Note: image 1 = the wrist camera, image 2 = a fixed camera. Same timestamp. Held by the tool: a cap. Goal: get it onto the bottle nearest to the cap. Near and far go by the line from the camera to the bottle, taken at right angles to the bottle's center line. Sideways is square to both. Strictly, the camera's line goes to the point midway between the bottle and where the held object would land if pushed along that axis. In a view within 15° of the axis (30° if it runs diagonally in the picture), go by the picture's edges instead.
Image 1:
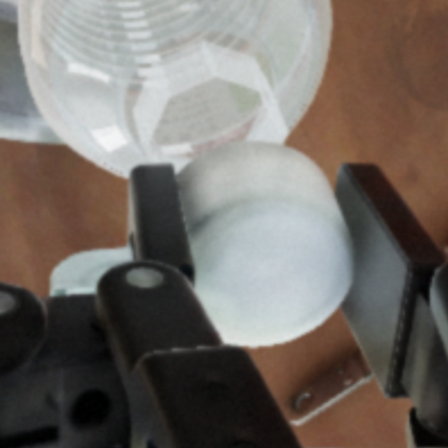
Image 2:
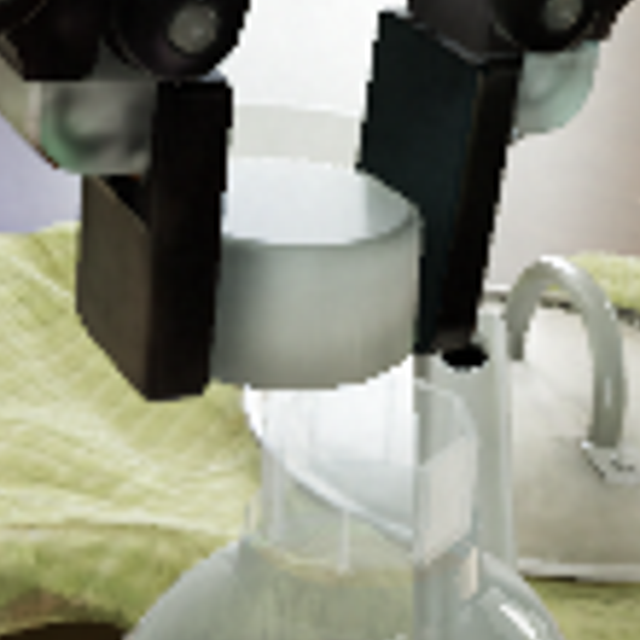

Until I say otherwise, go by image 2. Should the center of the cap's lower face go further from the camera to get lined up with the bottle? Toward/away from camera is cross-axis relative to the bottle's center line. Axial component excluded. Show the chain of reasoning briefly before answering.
Image 2: leading end at [282, 335], bottle at [370, 419]
Image 1: leading end at [244, 218], bottle at [214, 138]
Let g be the gap along the axis, d the offset away from image 2's camera, and s the offset to the right in image 2
s ≈ -10.4 mm
In image 2 it looks 9.1 mm out along the axis: 0.87 g + 0.5 d + 0.01 s = 9.1
In image 1 it looks -0.2 mm across the axis (right is positive): -0.8 d - 0.6 s = -0.2
Solving: g = 6.0 mm, d = 8.0 mm
So: No
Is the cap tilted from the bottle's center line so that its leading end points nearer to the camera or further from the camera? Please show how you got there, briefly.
If it were straight, the cap would be seen about 63° from end-on
It's seen about 65° from end-on
Its tail end leans 65 - 63 = 2° further from the camera, so its leading end points nearer to the camera
So: Nearer
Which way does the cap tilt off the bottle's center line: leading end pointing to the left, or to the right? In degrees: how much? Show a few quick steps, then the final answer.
Leading end at [282, 335]
10 mm back along its center line: [287, 255]
If it were straight, that would be at [285, 257]
The difference has a component of 1.3 px to the right
At about 9.08 px/mm, that's 1.3 / 9.08 = 0.1 mm
Its tail end leans asin(0.1 / 10) = 1° that way, so its leading end points to the left
So: Left, 1 deg
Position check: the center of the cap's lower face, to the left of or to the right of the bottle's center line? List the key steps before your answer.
Leading end at [282, 335], bottle at [370, 419]
Gap along the axis ≈ 6.1 mm
Pushed straight on, it lands at [280, 382]
Its miss has a component of 92.1 px to the left
Scale that way ≈ 8.86 px/mm
Offset = 92.1 / 8.86 = 10.4 mm
So: Left
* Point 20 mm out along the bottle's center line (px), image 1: [237, 195]
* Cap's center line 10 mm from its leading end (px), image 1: [254, 252]
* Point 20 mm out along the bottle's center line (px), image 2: [381, 261]
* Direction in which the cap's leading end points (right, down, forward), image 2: [-0.15, 0.92, 0.37]
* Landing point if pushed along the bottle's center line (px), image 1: [238, 201]
